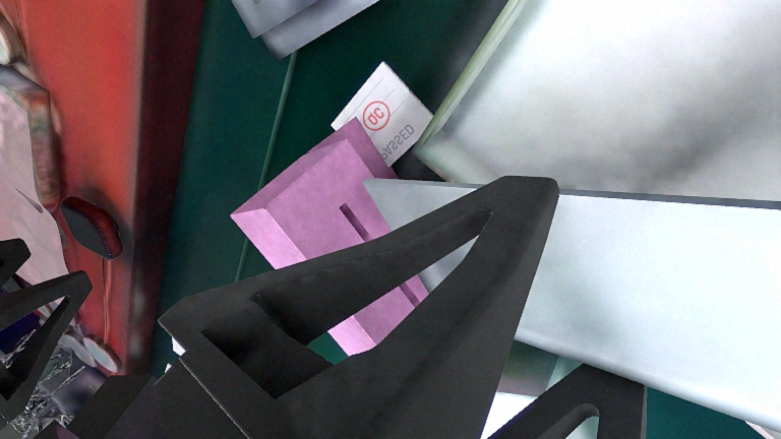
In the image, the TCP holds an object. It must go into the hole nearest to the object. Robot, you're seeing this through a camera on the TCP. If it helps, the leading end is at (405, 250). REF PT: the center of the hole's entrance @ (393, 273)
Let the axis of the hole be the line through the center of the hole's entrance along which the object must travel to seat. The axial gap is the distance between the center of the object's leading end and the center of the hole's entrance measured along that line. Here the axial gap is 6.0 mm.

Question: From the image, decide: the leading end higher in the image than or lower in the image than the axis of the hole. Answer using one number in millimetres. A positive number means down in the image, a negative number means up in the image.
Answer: -8.1
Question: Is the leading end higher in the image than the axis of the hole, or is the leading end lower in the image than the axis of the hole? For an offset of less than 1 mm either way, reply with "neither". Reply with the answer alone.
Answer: Higher
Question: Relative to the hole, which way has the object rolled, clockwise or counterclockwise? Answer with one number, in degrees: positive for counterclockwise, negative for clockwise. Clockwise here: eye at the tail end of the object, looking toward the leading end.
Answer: -0.8
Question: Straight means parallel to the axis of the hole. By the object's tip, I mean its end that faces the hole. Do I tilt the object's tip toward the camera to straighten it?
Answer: No.
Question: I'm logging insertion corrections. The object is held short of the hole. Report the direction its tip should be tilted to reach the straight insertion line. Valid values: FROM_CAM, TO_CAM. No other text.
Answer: FROM_CAM
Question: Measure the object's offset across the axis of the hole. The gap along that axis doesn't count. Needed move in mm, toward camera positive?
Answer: 0.7 mm
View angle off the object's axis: 39.6°
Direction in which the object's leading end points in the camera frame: [-0.60, -0.10, 0.80]
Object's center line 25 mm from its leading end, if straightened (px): (451, 250)
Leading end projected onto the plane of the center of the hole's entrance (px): (396, 250)
